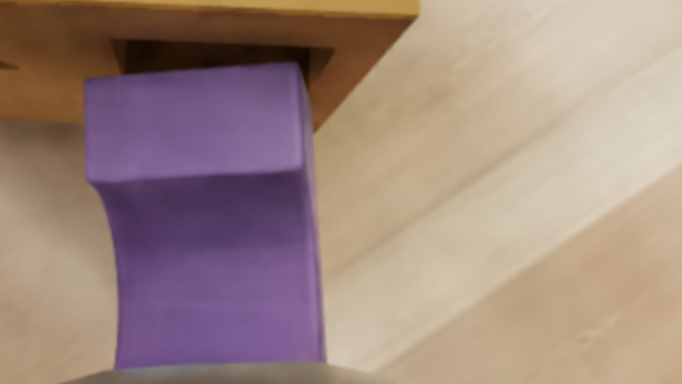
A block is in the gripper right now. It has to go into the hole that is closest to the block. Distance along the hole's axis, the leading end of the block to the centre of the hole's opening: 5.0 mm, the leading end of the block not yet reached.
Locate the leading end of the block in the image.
(206, 90)
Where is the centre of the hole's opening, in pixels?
(219, 68)
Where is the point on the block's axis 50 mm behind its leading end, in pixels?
(218, 361)
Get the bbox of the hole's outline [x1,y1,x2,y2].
[108, 38, 337, 92]
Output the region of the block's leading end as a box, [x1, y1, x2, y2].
[81, 58, 311, 116]
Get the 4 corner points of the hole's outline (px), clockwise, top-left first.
(108, 38), (337, 48), (308, 92), (124, 84)
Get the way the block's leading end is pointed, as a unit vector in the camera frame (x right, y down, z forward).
[-0.04, -0.99, 0.16]
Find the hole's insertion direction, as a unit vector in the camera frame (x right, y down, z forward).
[0.04, -0.99, 0.13]
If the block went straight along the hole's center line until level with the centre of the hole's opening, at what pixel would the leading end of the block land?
(207, 64)
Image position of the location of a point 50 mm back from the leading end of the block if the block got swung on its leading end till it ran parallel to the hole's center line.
(195, 360)
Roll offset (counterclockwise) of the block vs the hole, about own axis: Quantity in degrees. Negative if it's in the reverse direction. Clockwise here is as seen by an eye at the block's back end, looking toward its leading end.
10.1
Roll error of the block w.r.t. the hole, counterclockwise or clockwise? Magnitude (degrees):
counterclockwise, 10.1°
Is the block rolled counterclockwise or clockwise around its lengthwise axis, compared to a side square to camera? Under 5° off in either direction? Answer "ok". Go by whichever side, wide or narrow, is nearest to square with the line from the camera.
counterclockwise
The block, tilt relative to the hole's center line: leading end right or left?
left
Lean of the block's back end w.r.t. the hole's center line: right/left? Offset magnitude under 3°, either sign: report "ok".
right
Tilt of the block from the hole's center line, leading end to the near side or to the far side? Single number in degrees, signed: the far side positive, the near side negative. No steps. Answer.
1.4
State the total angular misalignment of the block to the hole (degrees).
5.1°
